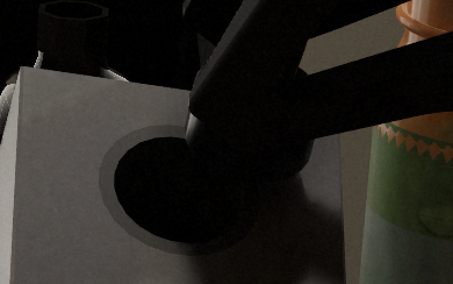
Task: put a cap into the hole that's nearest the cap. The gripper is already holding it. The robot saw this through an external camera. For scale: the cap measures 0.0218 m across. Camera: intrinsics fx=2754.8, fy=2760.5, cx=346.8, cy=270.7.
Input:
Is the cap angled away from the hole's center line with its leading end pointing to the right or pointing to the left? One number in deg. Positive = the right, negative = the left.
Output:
6
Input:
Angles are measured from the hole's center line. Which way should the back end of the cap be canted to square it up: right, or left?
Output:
It should be canted right.
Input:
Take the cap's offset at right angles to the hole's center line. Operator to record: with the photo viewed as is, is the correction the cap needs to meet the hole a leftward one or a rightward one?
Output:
Leftward
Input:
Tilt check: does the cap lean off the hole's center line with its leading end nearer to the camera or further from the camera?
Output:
nearer
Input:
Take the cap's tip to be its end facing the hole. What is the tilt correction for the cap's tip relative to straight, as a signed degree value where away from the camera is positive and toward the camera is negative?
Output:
+8°
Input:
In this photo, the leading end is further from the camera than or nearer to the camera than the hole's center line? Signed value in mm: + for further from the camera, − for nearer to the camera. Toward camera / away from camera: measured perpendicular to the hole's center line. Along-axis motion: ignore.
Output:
10.7
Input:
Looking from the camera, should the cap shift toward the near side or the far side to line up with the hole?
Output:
Near side
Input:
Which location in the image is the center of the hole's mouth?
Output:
[179, 189]
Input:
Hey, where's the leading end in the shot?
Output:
[247, 143]
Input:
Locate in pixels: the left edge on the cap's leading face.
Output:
[185, 126]
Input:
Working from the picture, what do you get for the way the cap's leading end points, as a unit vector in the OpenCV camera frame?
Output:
[-0.19, 0.71, 0.68]
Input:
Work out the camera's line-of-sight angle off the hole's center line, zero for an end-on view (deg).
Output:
40°
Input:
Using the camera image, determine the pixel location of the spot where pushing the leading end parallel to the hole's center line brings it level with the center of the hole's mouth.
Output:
[241, 160]
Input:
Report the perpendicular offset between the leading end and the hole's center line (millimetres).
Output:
13.5 mm
